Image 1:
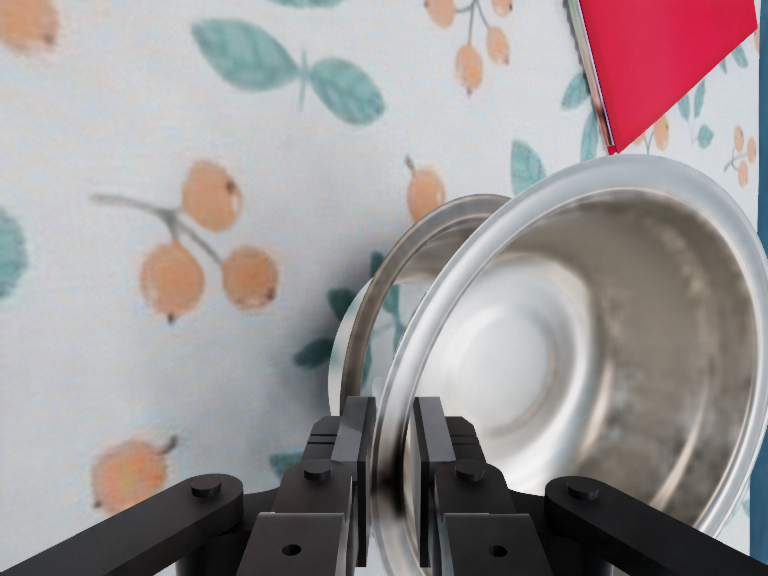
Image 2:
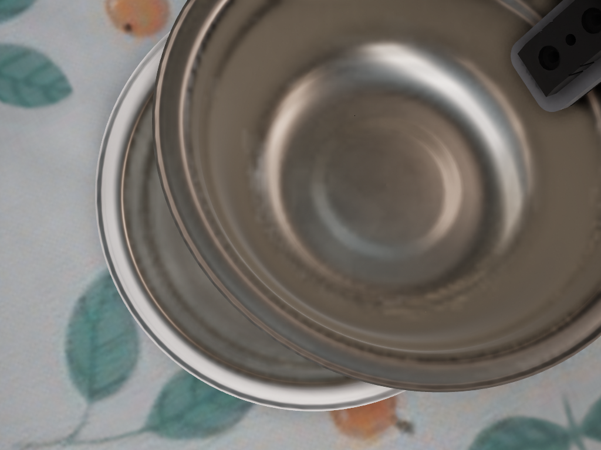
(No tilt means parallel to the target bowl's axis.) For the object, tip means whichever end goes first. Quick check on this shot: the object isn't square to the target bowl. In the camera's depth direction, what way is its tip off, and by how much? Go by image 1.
Away from the camera, 11°

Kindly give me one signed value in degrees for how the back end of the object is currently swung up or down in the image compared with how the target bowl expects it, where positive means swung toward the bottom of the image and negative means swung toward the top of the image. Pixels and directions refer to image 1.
+12°

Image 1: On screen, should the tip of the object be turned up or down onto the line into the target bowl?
down

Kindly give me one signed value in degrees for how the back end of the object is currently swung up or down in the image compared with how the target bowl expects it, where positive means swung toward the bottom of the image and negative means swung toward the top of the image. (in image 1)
+12°

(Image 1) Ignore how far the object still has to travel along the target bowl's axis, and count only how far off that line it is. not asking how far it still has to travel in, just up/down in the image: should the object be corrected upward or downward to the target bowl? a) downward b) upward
a

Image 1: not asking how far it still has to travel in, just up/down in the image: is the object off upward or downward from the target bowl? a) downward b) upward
b

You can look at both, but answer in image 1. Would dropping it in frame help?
Yes

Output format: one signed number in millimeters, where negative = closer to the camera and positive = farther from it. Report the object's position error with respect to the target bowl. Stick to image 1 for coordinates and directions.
-20.0

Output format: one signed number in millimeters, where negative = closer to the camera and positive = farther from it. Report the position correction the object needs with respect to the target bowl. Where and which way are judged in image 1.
20.0
